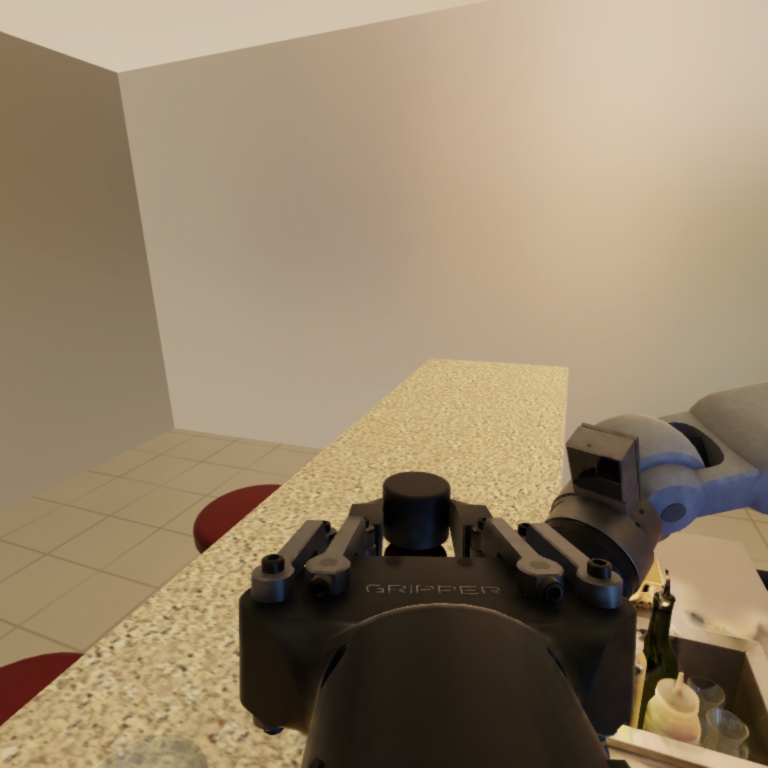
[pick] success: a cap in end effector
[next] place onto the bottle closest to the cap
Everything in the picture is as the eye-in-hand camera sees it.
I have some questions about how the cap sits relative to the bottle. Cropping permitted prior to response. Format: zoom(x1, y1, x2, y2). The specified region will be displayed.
zoom(340, 450, 500, 610)
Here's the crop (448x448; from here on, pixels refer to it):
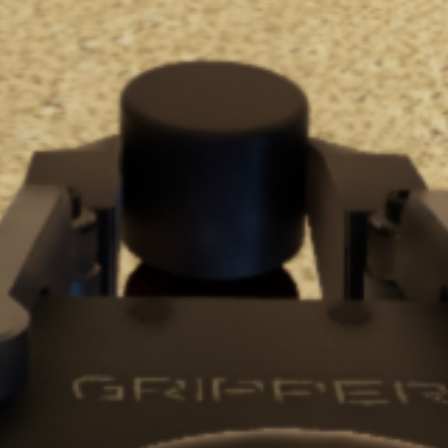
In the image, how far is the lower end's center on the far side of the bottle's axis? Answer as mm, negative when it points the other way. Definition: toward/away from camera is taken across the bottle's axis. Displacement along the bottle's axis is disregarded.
12.1
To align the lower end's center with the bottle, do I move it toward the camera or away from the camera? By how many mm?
Toward, 12.1 mm
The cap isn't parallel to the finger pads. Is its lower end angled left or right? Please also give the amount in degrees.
0°
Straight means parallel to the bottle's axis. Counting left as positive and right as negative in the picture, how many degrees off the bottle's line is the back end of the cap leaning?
-2°
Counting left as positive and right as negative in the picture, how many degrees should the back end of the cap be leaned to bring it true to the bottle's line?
2°
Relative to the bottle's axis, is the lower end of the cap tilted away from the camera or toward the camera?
Toward
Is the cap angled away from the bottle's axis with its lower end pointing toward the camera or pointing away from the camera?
Toward
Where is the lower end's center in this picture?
(211, 228)
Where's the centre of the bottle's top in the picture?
(211, 290)
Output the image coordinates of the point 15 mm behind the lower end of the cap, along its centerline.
(213, 144)
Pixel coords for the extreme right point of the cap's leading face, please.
(305, 232)
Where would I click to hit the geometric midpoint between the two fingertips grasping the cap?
(210, 145)
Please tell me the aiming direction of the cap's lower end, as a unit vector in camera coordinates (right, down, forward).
[-0.01, 0.98, 0.20]
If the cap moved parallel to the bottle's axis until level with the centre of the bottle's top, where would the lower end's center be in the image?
(211, 244)
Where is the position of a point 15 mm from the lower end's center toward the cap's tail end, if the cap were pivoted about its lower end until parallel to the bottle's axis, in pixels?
(210, 148)
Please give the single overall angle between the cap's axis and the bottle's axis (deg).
5°
